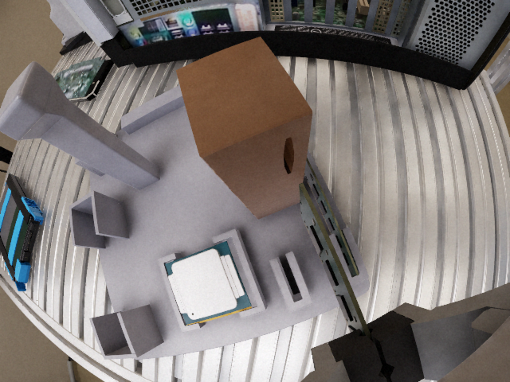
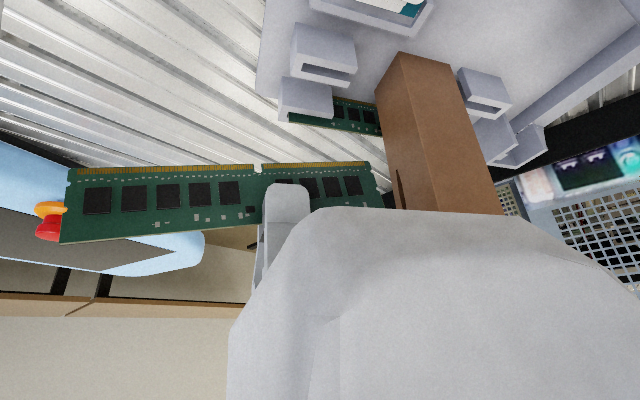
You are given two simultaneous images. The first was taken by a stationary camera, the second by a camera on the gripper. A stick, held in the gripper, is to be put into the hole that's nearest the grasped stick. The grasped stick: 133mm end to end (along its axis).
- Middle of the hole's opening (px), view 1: (289, 158)
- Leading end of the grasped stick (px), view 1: (301, 202)
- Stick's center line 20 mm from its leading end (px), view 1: (325, 254)
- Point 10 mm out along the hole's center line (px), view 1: (300, 183)
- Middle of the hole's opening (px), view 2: (401, 194)
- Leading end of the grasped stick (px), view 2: (376, 185)
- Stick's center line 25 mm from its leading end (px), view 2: (334, 188)
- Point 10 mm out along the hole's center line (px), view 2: (385, 192)
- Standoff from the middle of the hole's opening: 15.9 mm
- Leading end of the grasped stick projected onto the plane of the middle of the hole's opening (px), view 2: (402, 188)
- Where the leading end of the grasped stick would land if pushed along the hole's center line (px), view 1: (284, 163)

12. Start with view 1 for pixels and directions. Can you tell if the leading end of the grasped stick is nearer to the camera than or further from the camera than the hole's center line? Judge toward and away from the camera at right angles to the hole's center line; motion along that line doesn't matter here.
Further

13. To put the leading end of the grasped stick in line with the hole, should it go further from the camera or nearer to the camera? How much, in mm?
2.2 mm nearer

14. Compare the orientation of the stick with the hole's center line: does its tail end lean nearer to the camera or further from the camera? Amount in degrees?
9° nearer

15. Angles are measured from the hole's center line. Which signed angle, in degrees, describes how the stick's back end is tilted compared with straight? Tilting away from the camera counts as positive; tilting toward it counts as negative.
-9°

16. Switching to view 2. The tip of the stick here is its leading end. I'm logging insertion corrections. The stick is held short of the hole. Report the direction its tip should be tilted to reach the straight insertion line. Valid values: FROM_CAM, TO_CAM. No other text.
TO_CAM

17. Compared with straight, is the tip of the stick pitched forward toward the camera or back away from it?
The tip is pitched back away from the camera.
